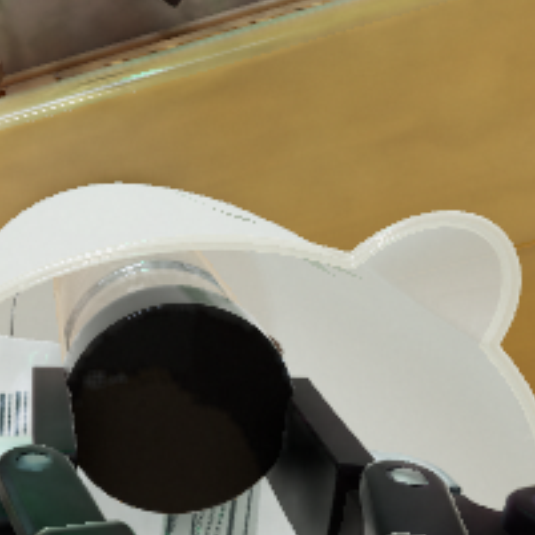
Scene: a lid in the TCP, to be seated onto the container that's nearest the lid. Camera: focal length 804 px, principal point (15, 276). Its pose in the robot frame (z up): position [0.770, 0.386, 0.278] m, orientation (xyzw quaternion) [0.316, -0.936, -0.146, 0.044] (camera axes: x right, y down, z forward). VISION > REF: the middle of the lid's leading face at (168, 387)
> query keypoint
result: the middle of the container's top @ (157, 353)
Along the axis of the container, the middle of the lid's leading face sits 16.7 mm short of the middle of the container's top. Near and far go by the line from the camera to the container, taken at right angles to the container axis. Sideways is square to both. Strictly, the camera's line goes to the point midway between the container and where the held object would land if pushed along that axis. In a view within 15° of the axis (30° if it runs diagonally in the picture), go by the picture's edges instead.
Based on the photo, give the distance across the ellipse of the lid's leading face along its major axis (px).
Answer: 219

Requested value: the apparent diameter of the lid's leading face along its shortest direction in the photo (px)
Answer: 197

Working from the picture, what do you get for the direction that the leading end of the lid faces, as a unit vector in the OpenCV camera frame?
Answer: [0.02, -0.28, 0.96]

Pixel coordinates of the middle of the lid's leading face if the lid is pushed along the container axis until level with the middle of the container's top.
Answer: (155, 355)

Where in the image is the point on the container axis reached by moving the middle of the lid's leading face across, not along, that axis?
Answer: (169, 384)

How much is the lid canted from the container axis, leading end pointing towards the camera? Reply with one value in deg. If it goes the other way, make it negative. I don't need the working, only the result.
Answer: -1

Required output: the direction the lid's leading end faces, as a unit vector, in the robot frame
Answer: [-0.02, 0.01, -1.00]

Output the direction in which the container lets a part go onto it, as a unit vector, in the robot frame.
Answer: [0.00, 0.00, -1.00]

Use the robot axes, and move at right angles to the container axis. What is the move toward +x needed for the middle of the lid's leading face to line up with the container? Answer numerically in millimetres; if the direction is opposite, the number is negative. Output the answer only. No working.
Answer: 0.1

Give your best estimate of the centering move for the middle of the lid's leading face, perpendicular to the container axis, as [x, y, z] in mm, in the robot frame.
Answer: [0.1, -0.7, 0.0]
